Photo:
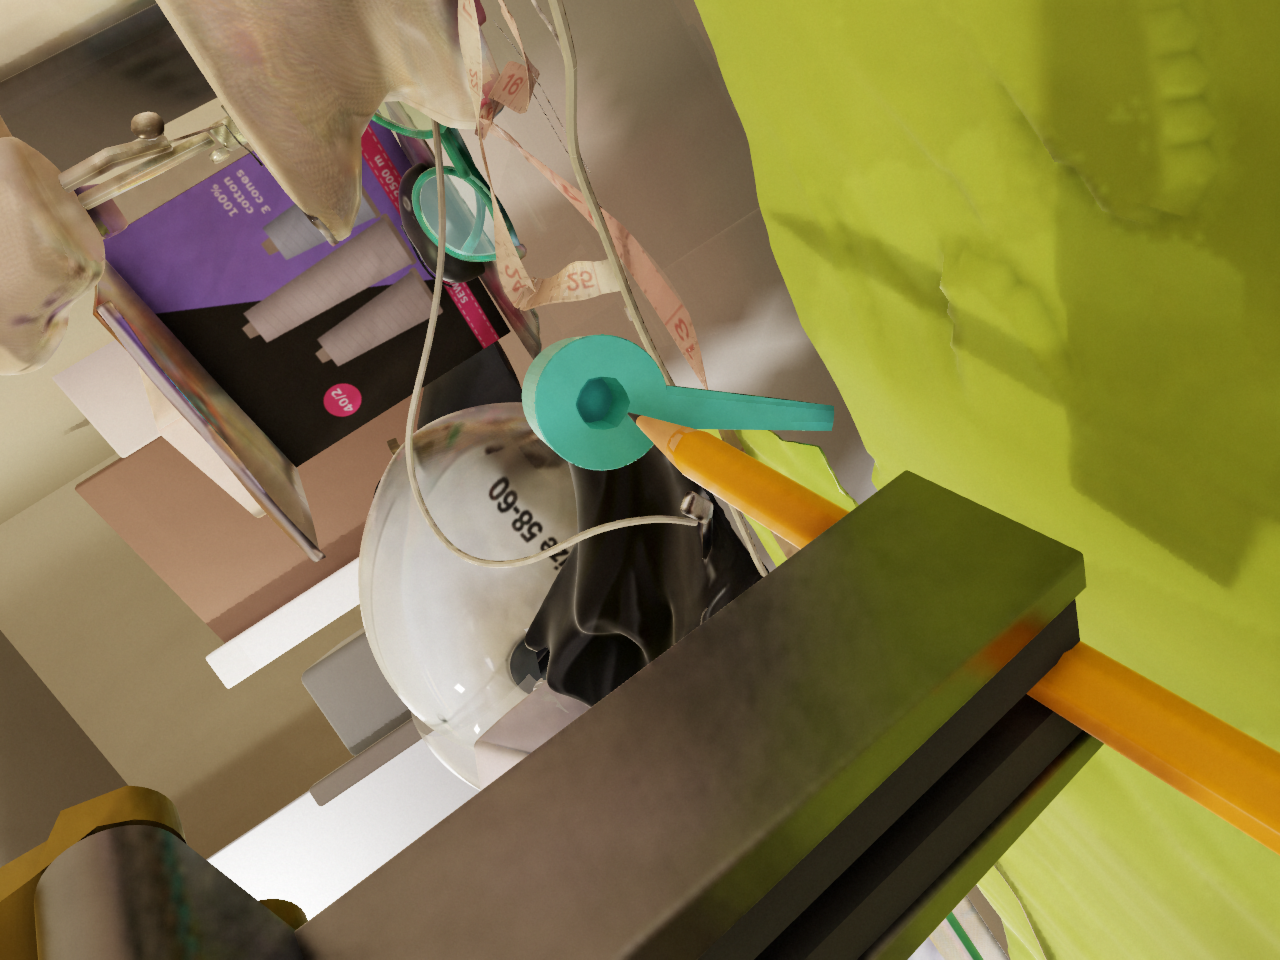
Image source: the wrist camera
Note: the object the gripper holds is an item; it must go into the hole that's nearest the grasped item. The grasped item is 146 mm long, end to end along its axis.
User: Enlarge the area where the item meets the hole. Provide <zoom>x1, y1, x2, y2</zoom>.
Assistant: <zoom>520, 310, 750, 540</zoom>
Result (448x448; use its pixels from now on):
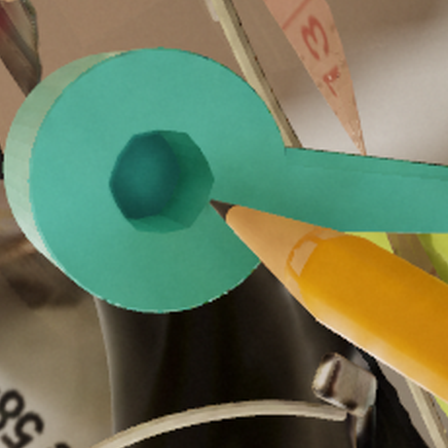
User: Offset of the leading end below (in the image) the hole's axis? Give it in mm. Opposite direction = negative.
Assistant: 0.3
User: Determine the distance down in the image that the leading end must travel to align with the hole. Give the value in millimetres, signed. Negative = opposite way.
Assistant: -0.3
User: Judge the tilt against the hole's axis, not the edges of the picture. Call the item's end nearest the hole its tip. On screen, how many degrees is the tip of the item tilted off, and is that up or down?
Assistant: 15.1°, up
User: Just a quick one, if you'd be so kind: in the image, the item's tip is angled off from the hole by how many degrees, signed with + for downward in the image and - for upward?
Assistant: -15.1°
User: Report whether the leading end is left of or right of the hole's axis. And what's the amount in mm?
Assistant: left, 0.3 mm
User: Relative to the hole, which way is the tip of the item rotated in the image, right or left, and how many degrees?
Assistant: Left, 20.9 degrees
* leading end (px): (211, 201)
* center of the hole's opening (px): (161, 181)
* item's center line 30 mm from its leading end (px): (429, 332)
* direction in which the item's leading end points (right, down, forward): [-0.53, -0.37, 0.76]
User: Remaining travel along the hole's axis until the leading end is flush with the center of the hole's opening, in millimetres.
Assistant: Can't tell exactly from nearly end-on: probably 10 to 29 mm. A side view would help.
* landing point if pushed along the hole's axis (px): (158, 184)
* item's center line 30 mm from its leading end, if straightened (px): (295, 229)
